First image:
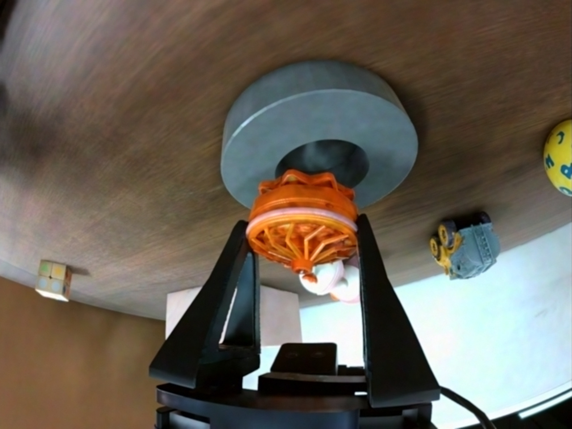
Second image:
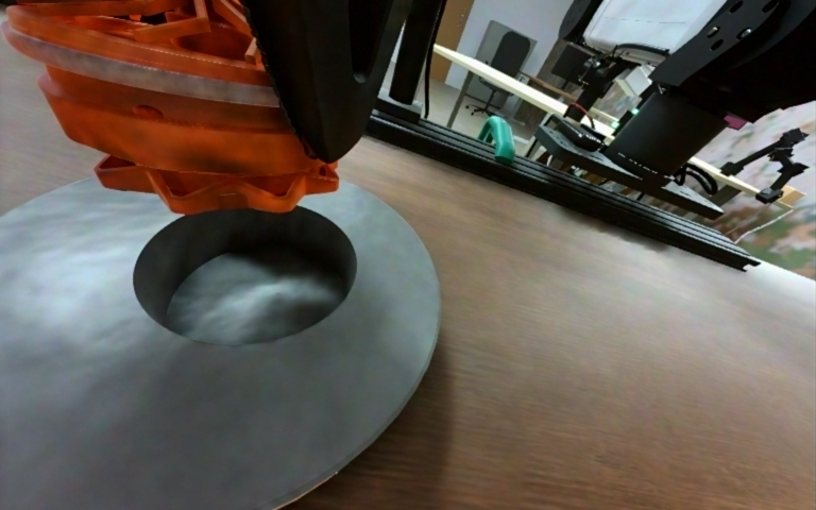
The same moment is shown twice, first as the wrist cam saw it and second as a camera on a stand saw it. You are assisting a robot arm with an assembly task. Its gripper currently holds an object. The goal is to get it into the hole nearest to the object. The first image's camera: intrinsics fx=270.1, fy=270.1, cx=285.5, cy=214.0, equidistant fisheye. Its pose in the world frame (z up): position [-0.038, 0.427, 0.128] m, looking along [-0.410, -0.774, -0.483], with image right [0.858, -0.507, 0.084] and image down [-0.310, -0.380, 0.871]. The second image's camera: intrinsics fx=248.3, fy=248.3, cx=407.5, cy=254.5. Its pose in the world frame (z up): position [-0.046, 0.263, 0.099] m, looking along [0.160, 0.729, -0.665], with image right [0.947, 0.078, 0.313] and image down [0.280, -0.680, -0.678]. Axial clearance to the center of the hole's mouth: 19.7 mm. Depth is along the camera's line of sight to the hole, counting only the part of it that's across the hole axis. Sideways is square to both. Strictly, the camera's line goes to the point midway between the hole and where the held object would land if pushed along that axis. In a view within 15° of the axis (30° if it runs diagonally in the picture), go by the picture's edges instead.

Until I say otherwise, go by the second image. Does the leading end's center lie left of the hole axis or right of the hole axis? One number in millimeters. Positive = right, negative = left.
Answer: -2.5
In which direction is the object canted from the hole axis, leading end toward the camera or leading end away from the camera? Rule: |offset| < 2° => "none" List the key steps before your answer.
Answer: If it were straight, the object would be seen about 59° from end-on
It's seen about 68° from end-on
Its tail end leans 68 - 59 = 9° away from the camera, so its leading end points toward the camera
=> Toward
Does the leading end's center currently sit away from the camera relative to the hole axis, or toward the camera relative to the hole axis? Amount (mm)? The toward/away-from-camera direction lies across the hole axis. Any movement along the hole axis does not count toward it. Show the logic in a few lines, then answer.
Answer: The second image: leading end at (243, 168), hole at (264, 255)
The first image: leading end at (305, 201), hole at (322, 173)
Let g be the gap along the axis, d the offset away from the second image's camera, and s the offset to the right in the second image
s ≈ -2.5 mm
In the second image it looks 22.9 mm out along the axis: 0.68 g + 0.73 d + 0.02 s = 22.9
In the first image it looks 11.7 mm out along the axis: 0.8 g - 0.4 d - 0.44 s = 11.7
Solving: g = 19.8 mm, d = 13.0 mm
=> Away, 13.0 mm
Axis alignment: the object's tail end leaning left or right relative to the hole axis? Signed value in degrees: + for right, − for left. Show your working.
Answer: Leading end at (243, 168)
30 mm back along its center line: (212, 9)
If it were straight, that would be at (221, 14)
The difference has a component of 9.3 px left
At about 7.18 px/mm, that's 9.3 / 7.18 = 1.3 mm
Its tail end leans asin(1.3 / 30) = 2° that way, so its leading end points right
=> -2
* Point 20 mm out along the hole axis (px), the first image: (329, 204)
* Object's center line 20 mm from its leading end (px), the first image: (303, 237)
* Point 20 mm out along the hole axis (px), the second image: (258, 197)
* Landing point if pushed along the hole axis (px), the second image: (251, 225)
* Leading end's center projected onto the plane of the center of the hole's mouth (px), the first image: (300, 169)
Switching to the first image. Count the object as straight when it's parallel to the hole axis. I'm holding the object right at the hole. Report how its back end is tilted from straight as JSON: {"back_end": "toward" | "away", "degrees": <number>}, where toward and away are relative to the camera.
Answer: {"back_end": "toward", "degrees": 4}
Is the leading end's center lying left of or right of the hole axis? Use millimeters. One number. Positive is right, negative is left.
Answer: -11.7
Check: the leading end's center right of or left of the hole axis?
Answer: Left
